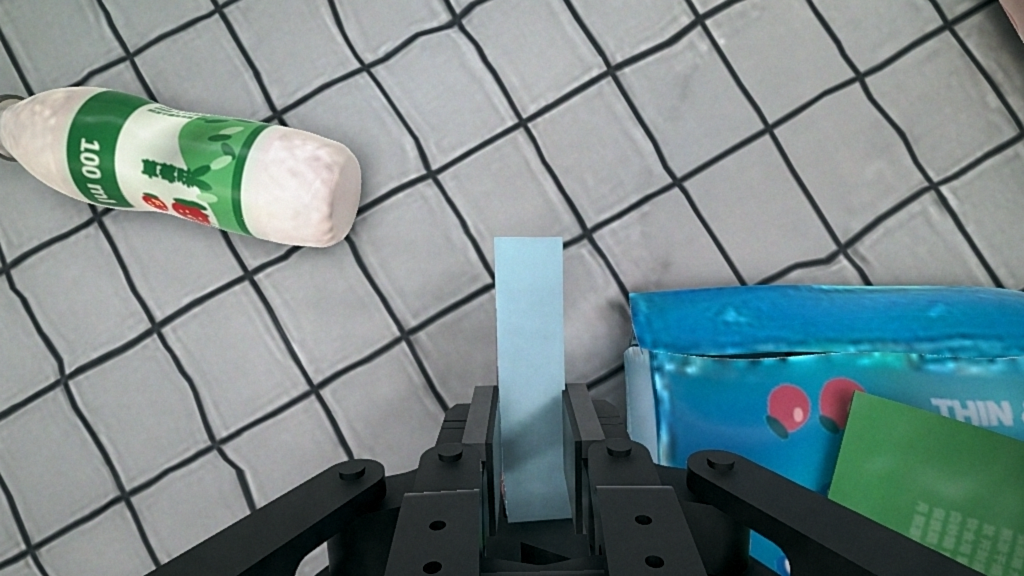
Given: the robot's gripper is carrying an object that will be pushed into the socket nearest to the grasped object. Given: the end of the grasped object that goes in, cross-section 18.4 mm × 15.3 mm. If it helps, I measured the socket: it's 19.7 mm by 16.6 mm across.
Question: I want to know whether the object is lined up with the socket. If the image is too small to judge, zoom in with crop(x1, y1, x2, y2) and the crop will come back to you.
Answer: crop(330, 216, 690, 576)
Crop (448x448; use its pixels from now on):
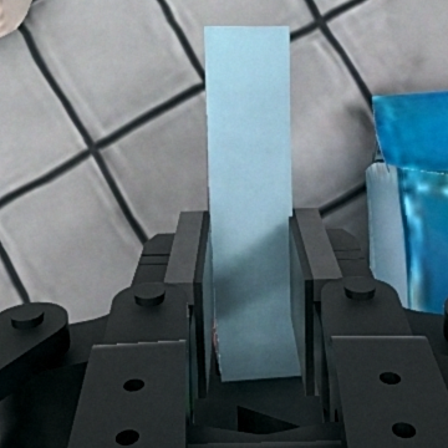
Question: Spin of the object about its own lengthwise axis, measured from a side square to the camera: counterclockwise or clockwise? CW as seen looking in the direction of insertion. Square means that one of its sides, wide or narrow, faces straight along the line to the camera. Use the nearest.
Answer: counterclockwise
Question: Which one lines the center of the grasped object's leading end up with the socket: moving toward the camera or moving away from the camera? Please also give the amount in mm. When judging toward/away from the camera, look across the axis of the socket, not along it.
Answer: away, 4.3 mm
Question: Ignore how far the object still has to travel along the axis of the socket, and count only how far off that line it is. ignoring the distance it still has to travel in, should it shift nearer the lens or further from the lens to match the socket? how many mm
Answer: further from the lens, 4.3 mm
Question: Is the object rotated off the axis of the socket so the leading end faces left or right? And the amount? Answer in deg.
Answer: left, 1 degree
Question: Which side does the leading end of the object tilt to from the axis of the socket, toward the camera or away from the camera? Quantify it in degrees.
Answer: away, 1 degree
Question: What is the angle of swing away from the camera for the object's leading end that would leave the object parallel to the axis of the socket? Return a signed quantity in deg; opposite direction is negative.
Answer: -1
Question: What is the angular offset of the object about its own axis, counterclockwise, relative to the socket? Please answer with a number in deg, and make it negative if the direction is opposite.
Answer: +6
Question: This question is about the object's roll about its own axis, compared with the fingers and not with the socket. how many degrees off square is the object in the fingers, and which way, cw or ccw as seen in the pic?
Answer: 5° ccw
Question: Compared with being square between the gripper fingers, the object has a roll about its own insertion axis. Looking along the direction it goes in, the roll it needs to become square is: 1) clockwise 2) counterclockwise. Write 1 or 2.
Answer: 1
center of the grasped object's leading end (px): (255, 358)
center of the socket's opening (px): (255, 353)
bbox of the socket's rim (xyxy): [211, 334, 300, 375]
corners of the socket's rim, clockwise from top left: (214, 336), (294, 334), (300, 373), (211, 375)
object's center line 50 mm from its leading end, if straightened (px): (246, 144)
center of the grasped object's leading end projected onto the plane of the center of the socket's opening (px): (255, 364)
